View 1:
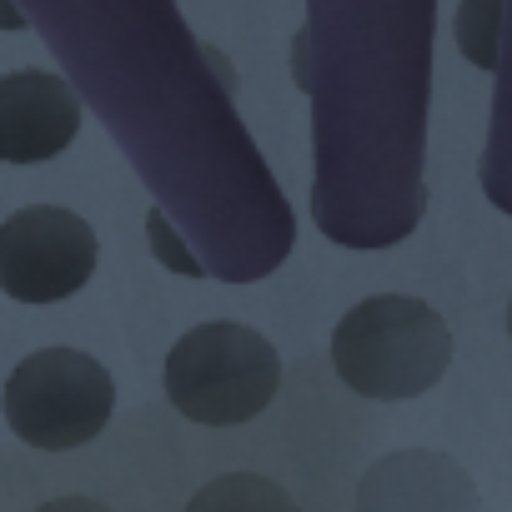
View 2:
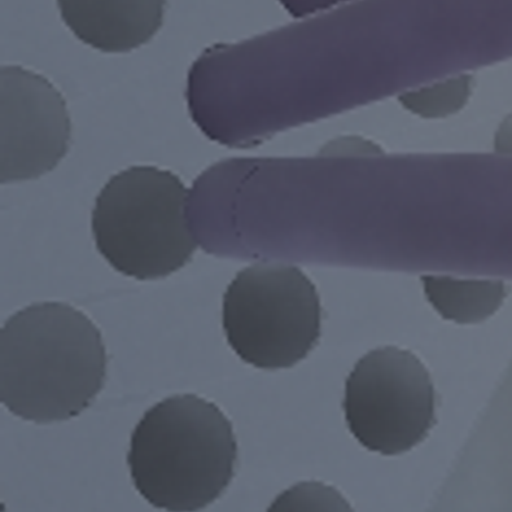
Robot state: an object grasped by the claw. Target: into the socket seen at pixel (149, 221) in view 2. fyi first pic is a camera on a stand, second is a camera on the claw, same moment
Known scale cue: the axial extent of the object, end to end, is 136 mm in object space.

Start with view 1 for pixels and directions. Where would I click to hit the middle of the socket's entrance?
(202, 225)

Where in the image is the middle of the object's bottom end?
(248, 242)

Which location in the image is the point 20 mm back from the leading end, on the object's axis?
(177, 129)

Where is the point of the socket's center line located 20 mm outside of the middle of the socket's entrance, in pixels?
(181, 108)

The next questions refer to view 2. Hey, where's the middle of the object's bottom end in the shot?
(229, 208)

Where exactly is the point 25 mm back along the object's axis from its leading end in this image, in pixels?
(344, 211)

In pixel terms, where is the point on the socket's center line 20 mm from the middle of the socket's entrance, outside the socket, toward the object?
(270, 186)

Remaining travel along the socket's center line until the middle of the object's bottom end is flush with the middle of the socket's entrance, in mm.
3.3 mm

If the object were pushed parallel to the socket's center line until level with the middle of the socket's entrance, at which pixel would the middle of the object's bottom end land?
(210, 214)

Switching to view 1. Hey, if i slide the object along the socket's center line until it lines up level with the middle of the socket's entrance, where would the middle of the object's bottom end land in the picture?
(250, 259)

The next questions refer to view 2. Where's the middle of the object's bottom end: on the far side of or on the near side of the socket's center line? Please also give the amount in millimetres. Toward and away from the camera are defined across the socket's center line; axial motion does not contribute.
Far side, 5.3 mm

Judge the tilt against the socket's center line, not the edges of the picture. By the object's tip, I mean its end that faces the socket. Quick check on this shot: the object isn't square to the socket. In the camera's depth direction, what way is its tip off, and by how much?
Away from the camera, 10°

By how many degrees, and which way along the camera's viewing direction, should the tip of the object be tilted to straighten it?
10° toward the camera
